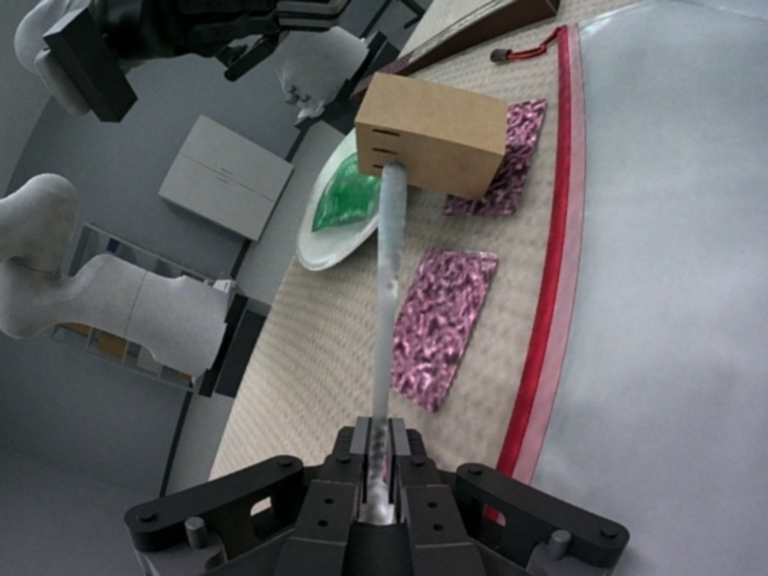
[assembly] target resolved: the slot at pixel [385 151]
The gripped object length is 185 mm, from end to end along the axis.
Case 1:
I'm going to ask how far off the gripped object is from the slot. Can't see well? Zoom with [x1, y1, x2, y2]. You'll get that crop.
[330, 120, 460, 250]
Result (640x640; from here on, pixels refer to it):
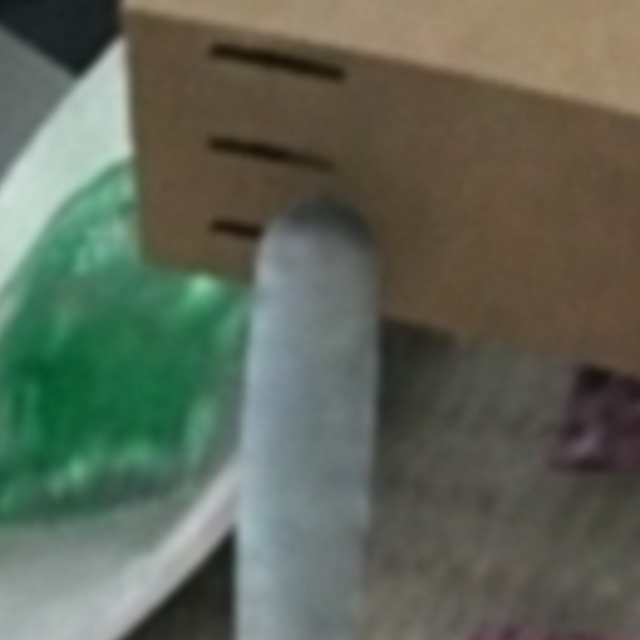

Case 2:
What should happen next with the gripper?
Tilt the gripped object's back end 10.5° left and 2.3° closer to the camera, pivoting on its leading end. Move the gripped object 7 mm left. Then slide it straight in.

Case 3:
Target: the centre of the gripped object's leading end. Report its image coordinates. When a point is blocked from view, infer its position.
x=322, y=197

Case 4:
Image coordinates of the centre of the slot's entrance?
x=271, y=153

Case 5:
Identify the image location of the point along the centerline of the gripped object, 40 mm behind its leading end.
x=301, y=543

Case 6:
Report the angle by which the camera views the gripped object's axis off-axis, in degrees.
56.2°

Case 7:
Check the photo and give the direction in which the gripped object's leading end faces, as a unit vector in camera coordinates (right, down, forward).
[0.06, -0.97, 0.23]

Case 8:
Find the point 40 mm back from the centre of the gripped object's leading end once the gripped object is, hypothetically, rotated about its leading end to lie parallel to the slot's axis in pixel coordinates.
x=228, y=521

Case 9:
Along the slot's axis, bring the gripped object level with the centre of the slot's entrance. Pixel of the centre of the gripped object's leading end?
x=331, y=168
